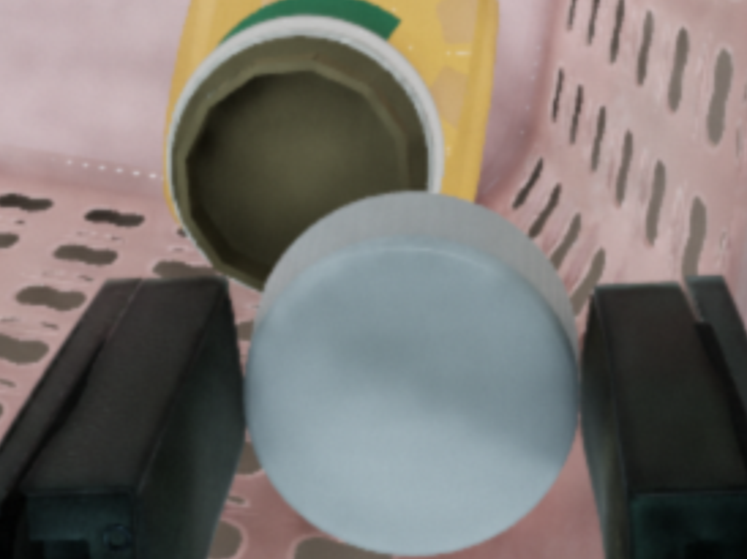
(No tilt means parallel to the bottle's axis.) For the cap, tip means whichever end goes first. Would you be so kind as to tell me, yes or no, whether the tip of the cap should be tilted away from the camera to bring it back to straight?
Yes

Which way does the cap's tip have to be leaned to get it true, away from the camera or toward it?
Away

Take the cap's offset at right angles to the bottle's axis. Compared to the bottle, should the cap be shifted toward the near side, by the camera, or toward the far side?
Toward the near side, 8.5 mm.

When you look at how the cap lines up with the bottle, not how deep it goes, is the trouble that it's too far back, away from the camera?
Yes

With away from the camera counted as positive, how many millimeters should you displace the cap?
-8.5 mm

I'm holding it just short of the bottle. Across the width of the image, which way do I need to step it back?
To the left.
